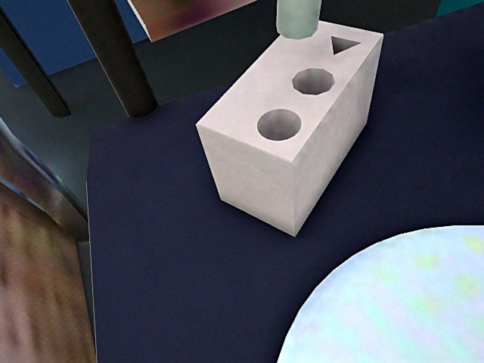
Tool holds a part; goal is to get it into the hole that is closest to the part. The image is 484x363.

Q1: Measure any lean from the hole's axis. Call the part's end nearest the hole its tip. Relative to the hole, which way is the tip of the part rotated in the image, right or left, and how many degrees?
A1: Left, 6 degrees
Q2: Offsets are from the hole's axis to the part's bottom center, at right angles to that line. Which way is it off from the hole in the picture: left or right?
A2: Left
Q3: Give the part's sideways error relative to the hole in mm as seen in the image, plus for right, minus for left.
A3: -5.5 mm
